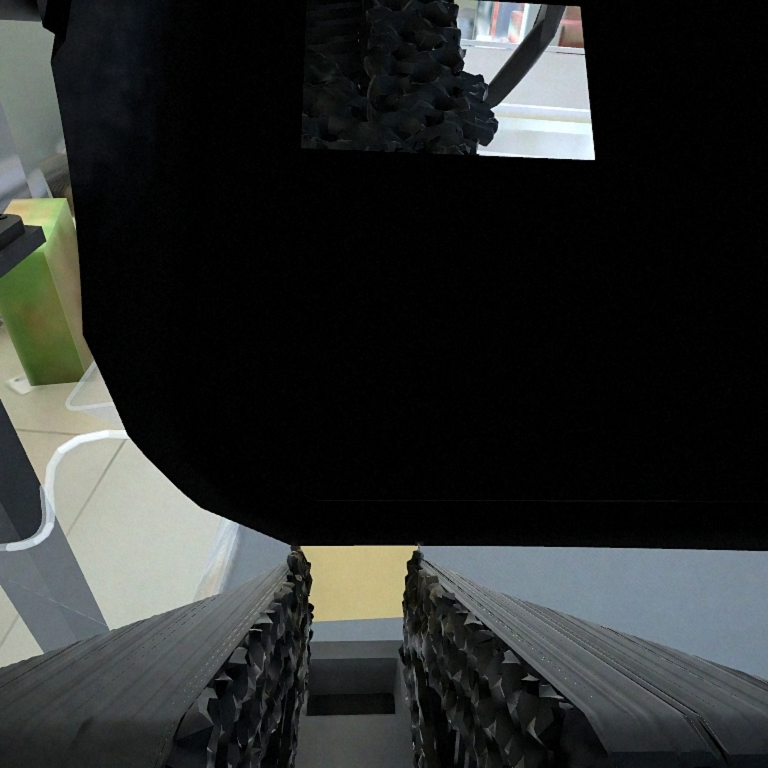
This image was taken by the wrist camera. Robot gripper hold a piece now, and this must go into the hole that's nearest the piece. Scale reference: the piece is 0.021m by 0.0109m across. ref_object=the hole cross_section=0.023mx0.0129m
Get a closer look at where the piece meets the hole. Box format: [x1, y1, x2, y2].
[200, 478, 490, 768]
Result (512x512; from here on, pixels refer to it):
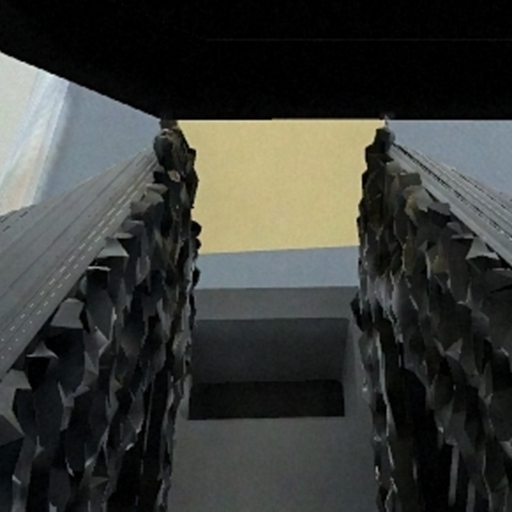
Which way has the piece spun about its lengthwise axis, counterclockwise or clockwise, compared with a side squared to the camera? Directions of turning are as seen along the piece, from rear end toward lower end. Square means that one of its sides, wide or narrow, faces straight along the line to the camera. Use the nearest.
Counterclockwise
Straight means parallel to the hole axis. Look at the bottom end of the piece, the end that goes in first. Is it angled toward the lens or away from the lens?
toward
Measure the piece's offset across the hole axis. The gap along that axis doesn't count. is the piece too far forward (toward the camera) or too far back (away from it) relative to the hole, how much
too far back, 1.5 mm
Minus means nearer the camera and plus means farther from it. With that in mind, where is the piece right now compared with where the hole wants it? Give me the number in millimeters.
+1.5 mm
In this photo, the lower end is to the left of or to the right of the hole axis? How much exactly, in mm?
Left, 0.1 mm
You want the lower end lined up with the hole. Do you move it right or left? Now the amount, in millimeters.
Right, 0.1 mm
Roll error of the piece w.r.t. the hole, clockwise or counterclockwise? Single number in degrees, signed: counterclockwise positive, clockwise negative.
+2
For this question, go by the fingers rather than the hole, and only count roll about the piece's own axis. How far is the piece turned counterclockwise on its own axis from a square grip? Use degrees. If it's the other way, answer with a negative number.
+3
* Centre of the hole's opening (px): [269, 366]
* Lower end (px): [274, 211]
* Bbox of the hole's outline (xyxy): [179, 317, 358, 420]
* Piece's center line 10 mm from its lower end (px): [276, 150]
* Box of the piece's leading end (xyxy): [179, 169, 372, 258]
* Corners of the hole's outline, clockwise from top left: [185, 320], [351, 317], [358, 416], [179, 420]
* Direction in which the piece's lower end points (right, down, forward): [-0.05, 0.86, 0.51]
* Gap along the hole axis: 34.6 mm
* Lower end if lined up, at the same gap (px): [275, 224]
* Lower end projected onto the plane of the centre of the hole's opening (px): [268, 354]
